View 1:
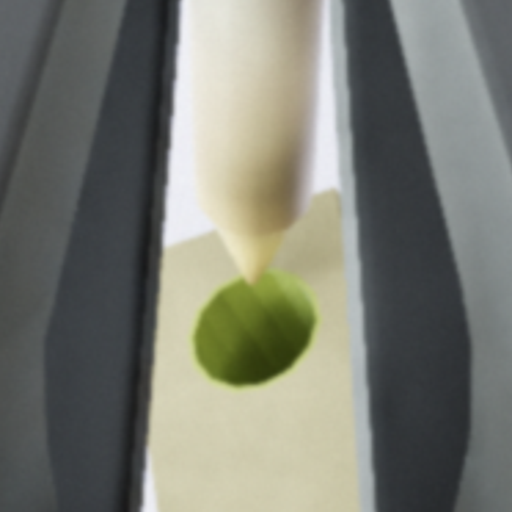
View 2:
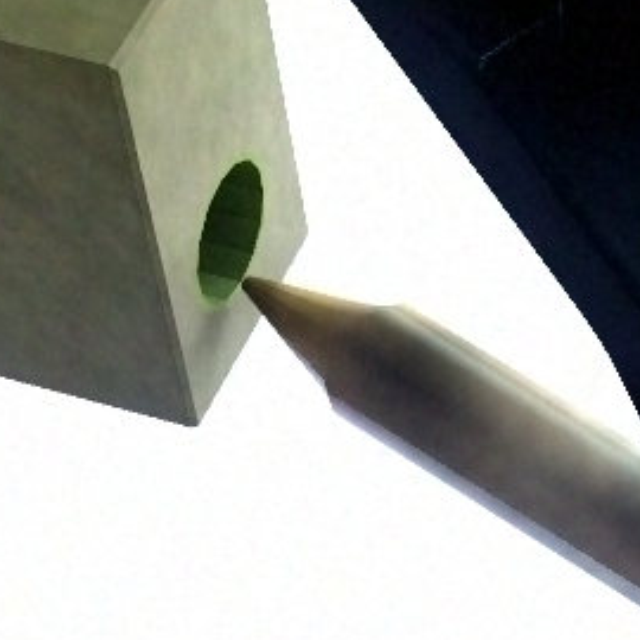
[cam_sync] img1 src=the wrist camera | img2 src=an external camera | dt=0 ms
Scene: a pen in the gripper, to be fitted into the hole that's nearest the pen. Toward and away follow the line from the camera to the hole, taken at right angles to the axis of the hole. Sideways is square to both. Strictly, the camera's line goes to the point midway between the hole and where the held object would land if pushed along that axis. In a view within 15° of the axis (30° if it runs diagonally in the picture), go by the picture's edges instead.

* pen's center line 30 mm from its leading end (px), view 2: (548, 468)
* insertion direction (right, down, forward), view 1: [0.26, 0.55, 0.79]
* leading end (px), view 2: (247, 282)
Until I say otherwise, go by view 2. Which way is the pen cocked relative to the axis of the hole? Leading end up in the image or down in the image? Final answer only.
up
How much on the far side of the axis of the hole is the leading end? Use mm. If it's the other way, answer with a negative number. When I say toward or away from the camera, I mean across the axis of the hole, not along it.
+3
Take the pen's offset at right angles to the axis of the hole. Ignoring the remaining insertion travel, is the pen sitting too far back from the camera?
Yes.
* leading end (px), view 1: (252, 278)
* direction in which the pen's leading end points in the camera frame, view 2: [-0.74, -0.41, 0.53]
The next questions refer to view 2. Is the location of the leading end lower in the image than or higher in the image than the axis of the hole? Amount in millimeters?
lower, 3 mm
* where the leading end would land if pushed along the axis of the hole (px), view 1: (257, 285)
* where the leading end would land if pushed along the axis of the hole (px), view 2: (232, 279)
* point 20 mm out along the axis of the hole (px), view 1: (164, 201)
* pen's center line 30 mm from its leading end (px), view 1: (255, 51)
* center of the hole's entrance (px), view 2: (230, 232)
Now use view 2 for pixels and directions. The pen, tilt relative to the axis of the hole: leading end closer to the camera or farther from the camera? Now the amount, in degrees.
farther, 14.8°
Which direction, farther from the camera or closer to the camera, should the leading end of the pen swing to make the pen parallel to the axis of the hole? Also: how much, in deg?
closer, 14.8°
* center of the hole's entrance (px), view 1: (254, 328)
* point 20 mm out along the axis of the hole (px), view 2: (482, 295)
